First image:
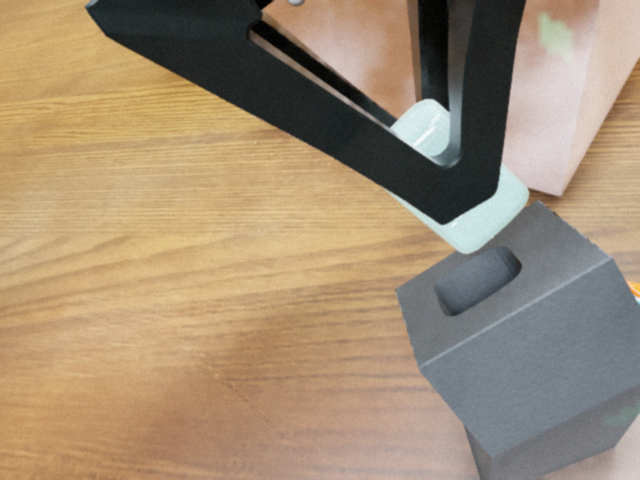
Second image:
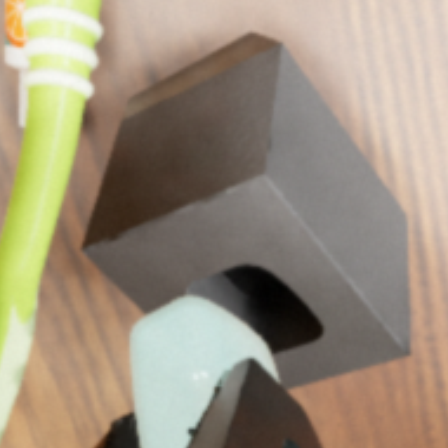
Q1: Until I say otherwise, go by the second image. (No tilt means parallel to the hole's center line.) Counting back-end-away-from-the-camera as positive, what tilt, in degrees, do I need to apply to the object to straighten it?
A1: -1.9 degrees
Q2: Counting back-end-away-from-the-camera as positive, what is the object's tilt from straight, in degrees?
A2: 1.9 degrees
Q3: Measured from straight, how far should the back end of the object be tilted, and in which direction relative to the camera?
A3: 1.9°, toward the camera
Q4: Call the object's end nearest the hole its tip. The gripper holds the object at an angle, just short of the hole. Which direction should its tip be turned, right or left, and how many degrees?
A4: Right, 16.2 degrees
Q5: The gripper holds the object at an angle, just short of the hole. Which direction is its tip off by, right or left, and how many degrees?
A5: Left, 16.2 degrees
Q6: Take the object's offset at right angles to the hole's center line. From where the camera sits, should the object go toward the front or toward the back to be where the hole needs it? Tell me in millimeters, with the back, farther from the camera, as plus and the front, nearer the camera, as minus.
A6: +8.0 mm
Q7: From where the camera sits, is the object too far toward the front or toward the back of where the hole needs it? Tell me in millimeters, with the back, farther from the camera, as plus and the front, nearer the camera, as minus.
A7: -8.0 mm
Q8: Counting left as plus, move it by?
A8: -9.3 mm
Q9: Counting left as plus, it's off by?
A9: 9.3 mm
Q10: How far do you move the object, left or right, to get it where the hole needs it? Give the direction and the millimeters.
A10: 9.3 mm right
